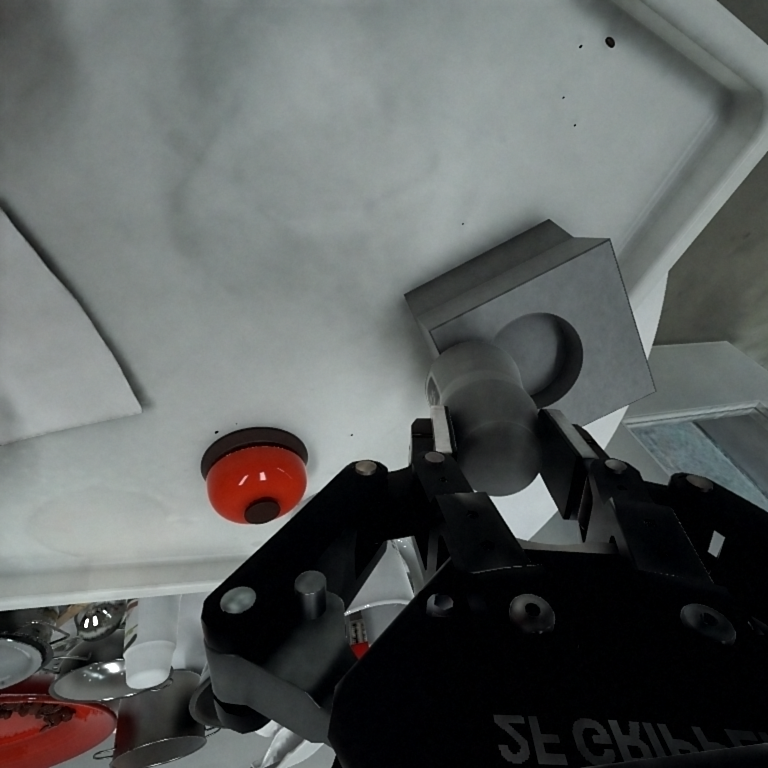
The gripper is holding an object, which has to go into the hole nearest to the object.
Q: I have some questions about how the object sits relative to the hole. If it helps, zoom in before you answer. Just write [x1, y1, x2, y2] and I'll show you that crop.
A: [260, 110, 690, 540]
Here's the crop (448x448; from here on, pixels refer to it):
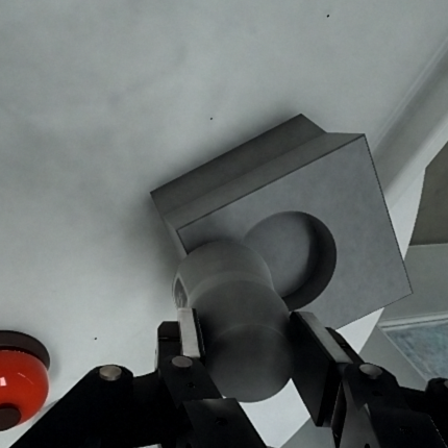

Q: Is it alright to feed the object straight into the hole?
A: No. Swing the object's rear end 7° right and 2° up in the image, pivoting on its leading end. Move the object 31 mm right and 10 mm up in the image. Then guide it straight in.

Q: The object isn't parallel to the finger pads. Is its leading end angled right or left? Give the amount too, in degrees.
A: 0°

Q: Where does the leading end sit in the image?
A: (221, 288)

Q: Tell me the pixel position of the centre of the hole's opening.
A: (285, 263)

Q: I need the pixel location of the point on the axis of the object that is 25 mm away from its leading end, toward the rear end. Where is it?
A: (229, 311)

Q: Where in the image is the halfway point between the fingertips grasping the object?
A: (239, 336)

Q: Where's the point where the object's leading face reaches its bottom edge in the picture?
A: (218, 333)

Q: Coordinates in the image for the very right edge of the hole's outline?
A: (336, 262)

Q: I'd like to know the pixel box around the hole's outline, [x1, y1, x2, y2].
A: [233, 211, 336, 312]

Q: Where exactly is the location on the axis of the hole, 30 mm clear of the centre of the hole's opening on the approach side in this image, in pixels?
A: (314, 284)

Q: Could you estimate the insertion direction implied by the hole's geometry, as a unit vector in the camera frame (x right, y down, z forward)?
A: [-0.08, -0.32, 0.94]

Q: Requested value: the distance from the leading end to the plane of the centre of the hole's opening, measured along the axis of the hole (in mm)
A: 5

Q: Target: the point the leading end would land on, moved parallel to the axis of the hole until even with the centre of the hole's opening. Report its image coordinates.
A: (218, 285)
